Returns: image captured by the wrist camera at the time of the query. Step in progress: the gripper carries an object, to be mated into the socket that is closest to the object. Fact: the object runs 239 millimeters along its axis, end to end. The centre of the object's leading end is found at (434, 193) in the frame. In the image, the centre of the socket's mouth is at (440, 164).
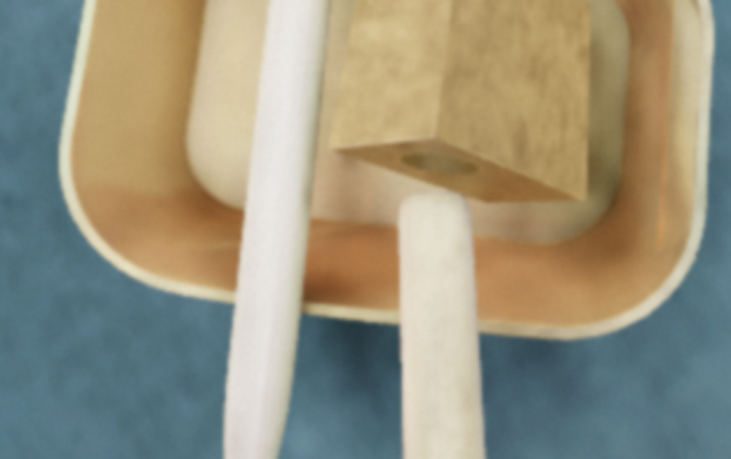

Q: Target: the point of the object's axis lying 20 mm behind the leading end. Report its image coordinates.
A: (437, 292)
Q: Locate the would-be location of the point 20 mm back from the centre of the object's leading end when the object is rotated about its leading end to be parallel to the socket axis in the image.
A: (422, 291)
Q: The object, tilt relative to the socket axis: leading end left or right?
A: Left
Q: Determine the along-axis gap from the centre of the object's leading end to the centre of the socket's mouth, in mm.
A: 6.3
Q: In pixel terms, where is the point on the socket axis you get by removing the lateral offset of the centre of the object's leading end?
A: (436, 193)
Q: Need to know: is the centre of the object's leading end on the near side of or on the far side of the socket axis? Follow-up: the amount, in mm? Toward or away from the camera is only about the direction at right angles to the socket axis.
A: Can't tell exactly from this view: somewhere between 1.0 mm to the near side and 9.0 mm to the far side. I'd look again from closer, or from another side.
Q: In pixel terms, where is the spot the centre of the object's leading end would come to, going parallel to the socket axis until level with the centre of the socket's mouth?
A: (437, 164)
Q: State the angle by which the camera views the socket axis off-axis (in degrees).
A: 77
